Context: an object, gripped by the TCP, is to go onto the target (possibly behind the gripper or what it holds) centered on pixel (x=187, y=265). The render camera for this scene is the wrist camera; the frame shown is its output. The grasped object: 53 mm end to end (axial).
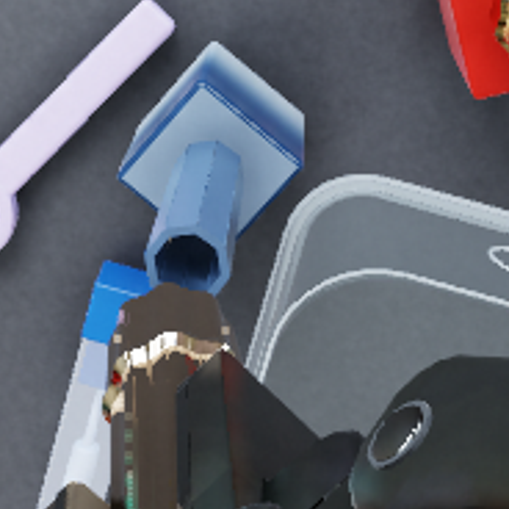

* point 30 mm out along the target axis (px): [168, 344]
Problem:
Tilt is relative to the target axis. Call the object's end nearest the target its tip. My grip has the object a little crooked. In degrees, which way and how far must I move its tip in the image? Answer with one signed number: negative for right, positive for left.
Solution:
-9°
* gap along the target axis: 29.2 mm
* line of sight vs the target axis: 21 degrees
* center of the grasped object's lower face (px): [171, 340]
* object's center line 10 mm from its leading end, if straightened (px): [164, 372]
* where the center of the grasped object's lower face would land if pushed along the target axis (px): [189, 264]
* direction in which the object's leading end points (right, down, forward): [-0.06, -0.27, 0.96]
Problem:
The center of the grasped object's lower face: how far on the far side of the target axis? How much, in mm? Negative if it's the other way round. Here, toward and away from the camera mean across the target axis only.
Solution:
-0.3
